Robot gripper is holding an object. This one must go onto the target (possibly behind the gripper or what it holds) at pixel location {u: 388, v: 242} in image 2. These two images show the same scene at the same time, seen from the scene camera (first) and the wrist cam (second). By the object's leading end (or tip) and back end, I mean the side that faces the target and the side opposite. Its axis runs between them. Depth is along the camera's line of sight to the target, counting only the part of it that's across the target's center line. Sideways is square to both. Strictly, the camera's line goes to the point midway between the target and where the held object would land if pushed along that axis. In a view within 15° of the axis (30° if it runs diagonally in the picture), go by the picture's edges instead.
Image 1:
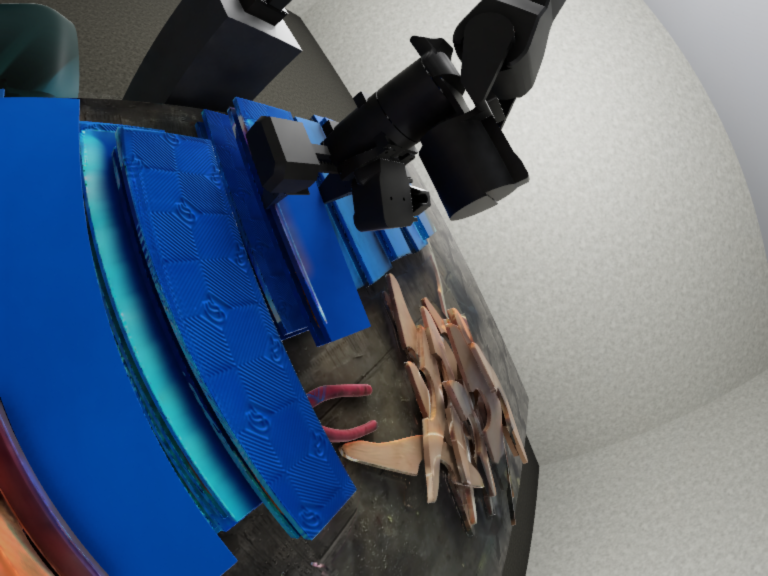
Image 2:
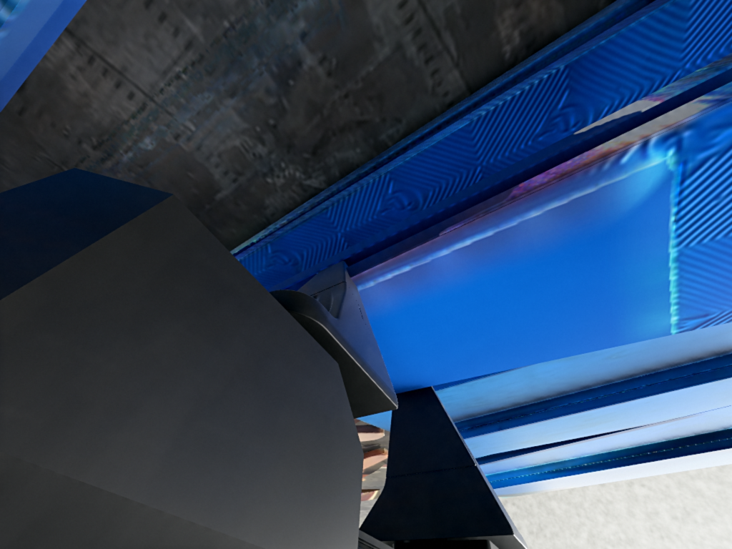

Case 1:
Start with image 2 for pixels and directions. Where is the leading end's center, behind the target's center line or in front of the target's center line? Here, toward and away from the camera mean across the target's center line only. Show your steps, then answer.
Image 2: leading end at (352, 308), target at (388, 242)
Image 1: leading end at (284, 214), target at (257, 206)
Let g be the gap along the axis, d the offset away from image 2's camera, and s the offset to the right in image 2
s ≈ -19.7 mm
In image 2 it looks 29.1 mm out along the axis: 0.59 g + 0.8 d + 0.09 s = 29.1
In image 1 it looks 27.3 mm across the axis (down is positive): 0.87 d - 0.5 s = 27.3
Solving: g = 25.1 mm, d = 20.1 mm
So: behind
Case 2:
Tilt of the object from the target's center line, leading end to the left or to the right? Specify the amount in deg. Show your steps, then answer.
Leading end at (352, 308)
10 mm back along its center line: (350, 323)
If it were straight, that would be at (352, 325)
The difference has a component of 2.0 px to the left
At about 2.17 px/mm, that's 2.0 / 2.17 = 0.9 mm
Its back end leans asin(0.9 / 10) = 5° that way, so its leading end points to the right
So: right, 5 deg
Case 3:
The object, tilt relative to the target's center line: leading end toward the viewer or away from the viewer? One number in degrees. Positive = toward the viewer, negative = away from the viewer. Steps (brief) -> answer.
If it were straight, the object would be seen about 49° from end-on
It's seen about 45° from end-on
Its back end leans 49 - 45 = 4° toward the viewer, so its leading end points away from the viewer
So: -4
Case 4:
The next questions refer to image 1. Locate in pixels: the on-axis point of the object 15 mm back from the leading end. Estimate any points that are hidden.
(292, 207)
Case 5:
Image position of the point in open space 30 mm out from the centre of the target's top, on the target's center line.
(273, 190)
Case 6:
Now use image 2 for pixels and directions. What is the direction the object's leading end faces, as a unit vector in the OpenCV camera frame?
[0.07, -0.61, 0.79]
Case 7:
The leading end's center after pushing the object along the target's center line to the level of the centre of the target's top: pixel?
(353, 274)
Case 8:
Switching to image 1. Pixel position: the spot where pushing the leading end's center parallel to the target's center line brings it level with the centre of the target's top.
(270, 226)
